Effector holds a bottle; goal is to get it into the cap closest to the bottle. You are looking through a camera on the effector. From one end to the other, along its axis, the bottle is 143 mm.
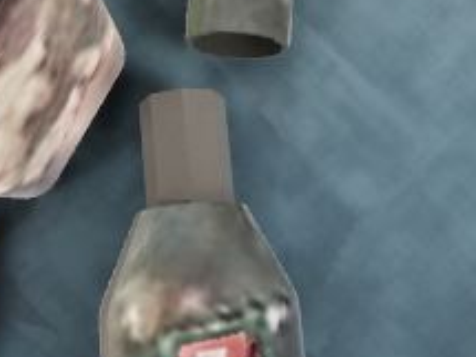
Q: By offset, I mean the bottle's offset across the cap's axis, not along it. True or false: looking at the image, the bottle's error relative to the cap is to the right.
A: False
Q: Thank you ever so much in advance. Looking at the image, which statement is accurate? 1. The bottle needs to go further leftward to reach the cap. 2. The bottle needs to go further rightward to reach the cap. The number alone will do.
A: 2
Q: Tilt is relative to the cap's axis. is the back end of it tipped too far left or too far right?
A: right
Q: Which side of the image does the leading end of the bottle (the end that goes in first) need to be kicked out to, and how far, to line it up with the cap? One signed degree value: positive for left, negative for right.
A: -9°
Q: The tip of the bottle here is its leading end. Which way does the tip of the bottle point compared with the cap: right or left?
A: Left
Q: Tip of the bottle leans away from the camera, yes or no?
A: Yes
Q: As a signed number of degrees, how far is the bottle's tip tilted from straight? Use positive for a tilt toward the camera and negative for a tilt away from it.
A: -5°
